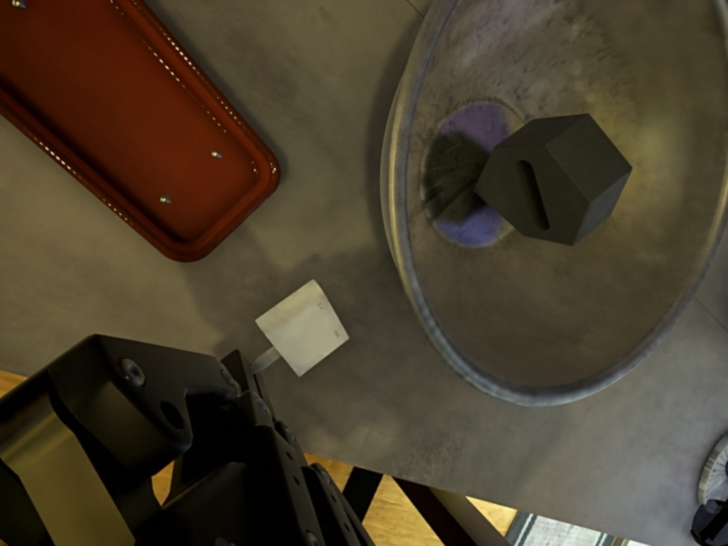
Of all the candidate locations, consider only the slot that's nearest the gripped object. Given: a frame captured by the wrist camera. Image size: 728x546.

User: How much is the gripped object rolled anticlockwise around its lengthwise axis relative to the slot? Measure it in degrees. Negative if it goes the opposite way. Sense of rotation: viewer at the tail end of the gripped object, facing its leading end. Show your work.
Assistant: Across its leading end, its midline runs from [326, 304] to [337, 316]
Matched to the slot, that would run from [328, 307] to [336, 314]
So it's rolled about 19° clockwise
Answer: -19

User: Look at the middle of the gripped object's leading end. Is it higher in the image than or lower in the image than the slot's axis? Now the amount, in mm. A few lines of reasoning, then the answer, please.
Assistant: Leading end at [332, 310], slot at [532, 196]
Gap along the axis ≈ 108.2 mm
Pushed straight in, it lands at [516, 174]
Its miss has a component of 27.2 px toward the top of the picture
Scale that way ≈ 2.13 px/mm
Offset = 27.2 / 2.13 = 12.8 mm
Answer: 12.8 mm higher

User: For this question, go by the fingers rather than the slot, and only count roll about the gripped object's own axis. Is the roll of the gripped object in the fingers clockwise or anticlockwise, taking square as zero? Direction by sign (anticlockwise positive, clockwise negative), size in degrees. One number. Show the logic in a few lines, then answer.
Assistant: Across its leading end, its midline runs from [326, 304] to [337, 316]
Square in the fingers, that would run from [328, 307] to [335, 313]
So it's rolled about 19° clockwise
Answer: -19

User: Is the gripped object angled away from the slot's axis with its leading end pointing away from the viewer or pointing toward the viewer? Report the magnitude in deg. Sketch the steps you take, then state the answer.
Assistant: If it were straight, the gripped object would be seen about 83° from end-on
It's seen about 84° from end-on
Its tail end leans 84 - 83 = 1° away from the viewer, so its leading end points toward the viewer
Answer: 1° toward
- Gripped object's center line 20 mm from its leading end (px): [291, 340]
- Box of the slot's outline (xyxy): [516, 159, 549, 230]
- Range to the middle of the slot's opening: 21.5 cm
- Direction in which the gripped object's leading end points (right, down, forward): [0.79, -0.58, 0.22]
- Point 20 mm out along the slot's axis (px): [502, 219]
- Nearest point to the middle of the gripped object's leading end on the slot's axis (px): [350, 335]
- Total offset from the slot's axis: 12.8 mm
